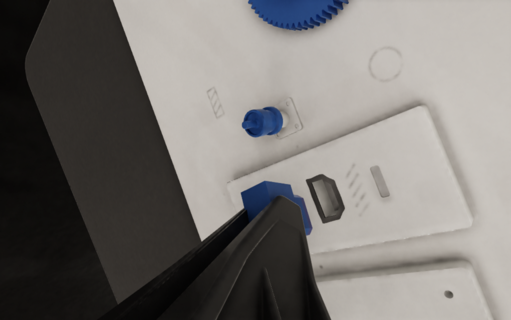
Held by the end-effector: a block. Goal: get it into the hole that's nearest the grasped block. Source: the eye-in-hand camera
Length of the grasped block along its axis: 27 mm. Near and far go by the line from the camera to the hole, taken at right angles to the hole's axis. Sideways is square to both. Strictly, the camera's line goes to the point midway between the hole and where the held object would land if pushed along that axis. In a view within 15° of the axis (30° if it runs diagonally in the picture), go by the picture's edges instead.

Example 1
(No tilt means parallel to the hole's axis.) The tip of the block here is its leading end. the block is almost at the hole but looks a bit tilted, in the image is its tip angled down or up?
its tip is angled down.
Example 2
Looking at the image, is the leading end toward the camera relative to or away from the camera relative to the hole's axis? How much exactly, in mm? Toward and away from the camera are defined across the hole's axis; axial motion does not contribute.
4 mm toward
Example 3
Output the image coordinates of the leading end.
(300, 216)
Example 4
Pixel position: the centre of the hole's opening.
(326, 198)
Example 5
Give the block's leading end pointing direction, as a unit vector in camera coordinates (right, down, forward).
[0.62, 0.14, 0.77]
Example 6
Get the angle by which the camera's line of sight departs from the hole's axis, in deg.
31
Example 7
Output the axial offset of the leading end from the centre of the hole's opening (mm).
32
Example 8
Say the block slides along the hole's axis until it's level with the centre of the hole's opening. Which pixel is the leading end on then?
(333, 195)
